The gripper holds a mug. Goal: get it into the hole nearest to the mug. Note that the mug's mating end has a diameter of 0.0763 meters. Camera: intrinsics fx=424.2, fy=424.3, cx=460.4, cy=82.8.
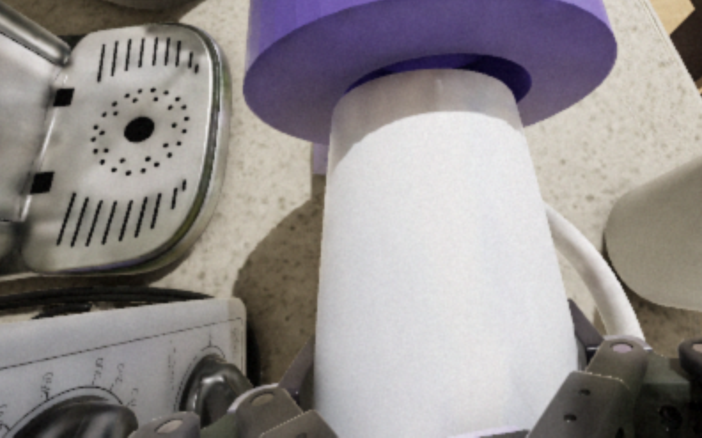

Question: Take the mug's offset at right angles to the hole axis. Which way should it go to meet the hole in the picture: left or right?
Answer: Right
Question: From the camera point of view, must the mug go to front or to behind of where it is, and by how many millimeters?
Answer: To behind, 7.0 mm
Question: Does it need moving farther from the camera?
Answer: Yes.
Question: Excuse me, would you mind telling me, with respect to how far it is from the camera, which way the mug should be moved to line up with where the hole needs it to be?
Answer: Farther from the camera
